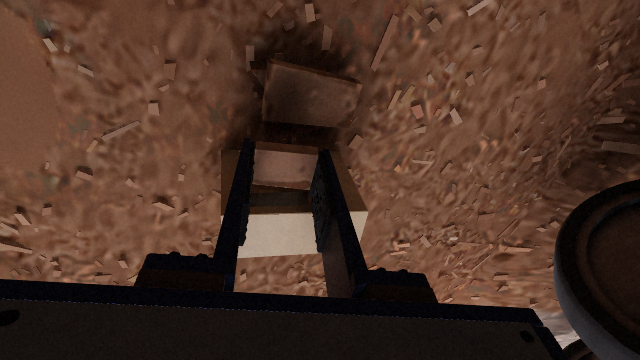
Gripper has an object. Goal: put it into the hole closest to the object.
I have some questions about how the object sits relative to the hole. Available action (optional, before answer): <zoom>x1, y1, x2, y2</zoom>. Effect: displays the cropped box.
<zoom>220, 120, 350, 250</zoom>
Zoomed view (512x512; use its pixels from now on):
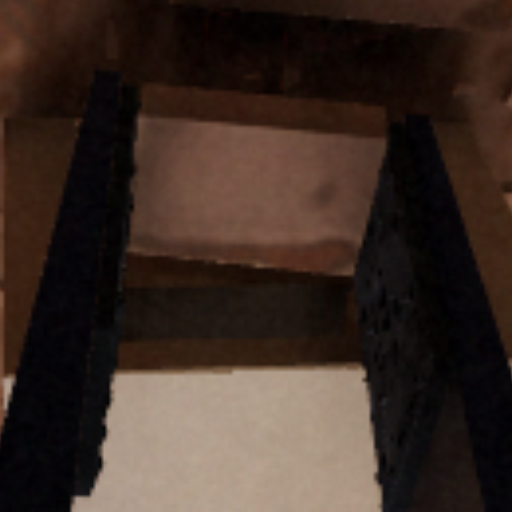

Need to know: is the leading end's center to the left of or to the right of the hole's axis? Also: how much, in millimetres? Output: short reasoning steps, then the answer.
Leading end at (239, 250), hole at (230, 311)
Gap along the axis ≈ 9.4 mm
Pushed straight in, it lands at (233, 302)
Its miss has a component of 1.7 px to the right
Scale that way ≈ 6.95 px/mm
Offset = 1.7 / 6.95 = 0.2 mm
So: right, 0.2 mm

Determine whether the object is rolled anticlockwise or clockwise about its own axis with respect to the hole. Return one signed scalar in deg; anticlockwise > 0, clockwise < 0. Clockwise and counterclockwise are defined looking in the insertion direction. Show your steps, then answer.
Across its leading end, its midline runs from (121, 240) to (353, 259)
Matched to the hole, that would run from (121, 251) to (351, 249)
So it's rolled about 9° clockwise
So: -9

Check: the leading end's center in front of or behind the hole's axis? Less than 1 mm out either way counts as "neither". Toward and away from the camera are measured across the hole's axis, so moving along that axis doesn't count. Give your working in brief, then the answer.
Leading end at (239, 250), hole at (230, 311)
Gap along the axis ≈ 9.4 mm
Pushed straight in, it lands at (233, 302)
Its miss has a component of 9.3 px away from the viewer
Scale that way ≈ 4.28 px/mm
Offset = 9.3 / 4.28 = 2.2 mm
So: behind

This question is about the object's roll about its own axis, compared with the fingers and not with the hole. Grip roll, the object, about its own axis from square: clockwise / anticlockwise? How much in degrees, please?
clockwise, 2 degrees

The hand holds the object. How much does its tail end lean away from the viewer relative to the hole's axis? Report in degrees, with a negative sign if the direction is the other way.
-2

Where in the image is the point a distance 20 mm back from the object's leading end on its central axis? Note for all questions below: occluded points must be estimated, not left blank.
(252, 132)

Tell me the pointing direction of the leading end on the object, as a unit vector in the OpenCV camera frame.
[-0.15, 0.79, 0.60]

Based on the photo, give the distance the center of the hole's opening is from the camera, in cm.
20.8 cm

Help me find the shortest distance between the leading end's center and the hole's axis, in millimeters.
2.2 mm
